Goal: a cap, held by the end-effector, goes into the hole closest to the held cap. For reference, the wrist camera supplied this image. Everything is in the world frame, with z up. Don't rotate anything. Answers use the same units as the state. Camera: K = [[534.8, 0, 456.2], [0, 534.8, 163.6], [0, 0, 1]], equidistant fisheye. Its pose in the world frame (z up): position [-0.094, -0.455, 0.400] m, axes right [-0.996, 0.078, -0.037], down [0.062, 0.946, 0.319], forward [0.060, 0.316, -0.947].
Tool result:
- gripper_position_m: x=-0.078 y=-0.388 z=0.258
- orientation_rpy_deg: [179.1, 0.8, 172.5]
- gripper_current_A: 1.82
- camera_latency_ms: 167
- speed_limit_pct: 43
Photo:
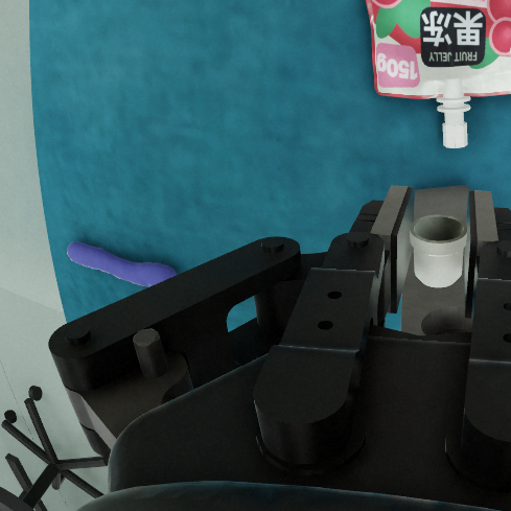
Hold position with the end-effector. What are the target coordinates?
x=-0.078 y=-0.388 z=0.258
